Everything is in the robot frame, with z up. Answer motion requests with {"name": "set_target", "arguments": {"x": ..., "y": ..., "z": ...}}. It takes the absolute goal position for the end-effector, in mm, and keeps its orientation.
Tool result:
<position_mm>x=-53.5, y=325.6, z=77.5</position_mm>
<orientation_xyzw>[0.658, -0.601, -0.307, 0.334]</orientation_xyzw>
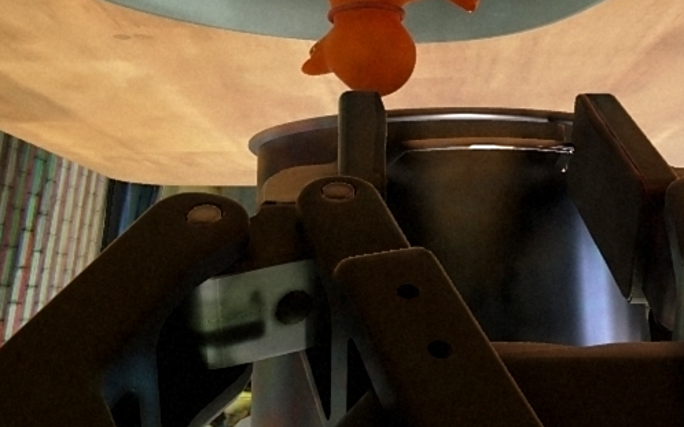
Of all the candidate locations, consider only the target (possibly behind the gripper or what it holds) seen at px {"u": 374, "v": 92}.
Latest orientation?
[0.658, -0.601, -0.307, 0.334]

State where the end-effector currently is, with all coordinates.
x=-53.5, y=325.6, z=77.5
